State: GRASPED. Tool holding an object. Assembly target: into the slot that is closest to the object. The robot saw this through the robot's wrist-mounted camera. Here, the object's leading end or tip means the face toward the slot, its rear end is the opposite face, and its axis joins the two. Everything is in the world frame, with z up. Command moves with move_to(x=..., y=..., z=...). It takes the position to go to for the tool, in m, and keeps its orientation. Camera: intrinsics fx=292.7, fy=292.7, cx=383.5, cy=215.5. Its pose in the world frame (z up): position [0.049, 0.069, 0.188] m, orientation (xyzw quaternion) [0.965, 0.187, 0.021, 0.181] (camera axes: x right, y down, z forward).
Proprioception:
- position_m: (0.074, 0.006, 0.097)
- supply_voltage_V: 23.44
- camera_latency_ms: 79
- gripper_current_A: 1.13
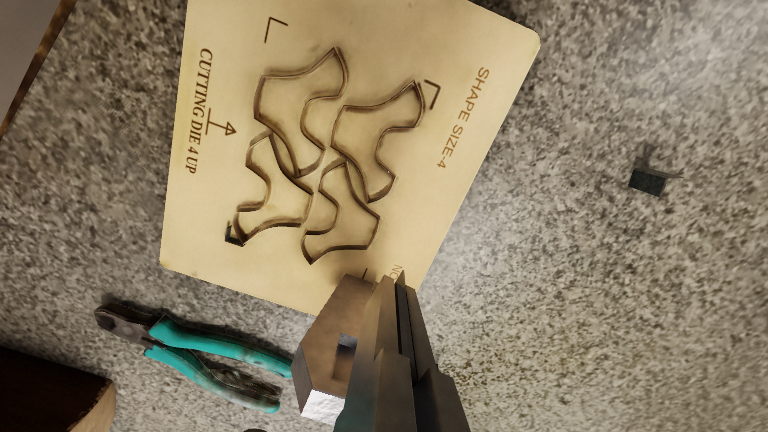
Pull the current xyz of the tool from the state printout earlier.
(0.074, 0.006, 0.097)

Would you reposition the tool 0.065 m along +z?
move_to(x=0.074, y=0.006, z=0.162)

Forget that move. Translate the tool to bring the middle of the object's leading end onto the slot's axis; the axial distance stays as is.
move_to(x=0.072, y=0.006, z=0.096)
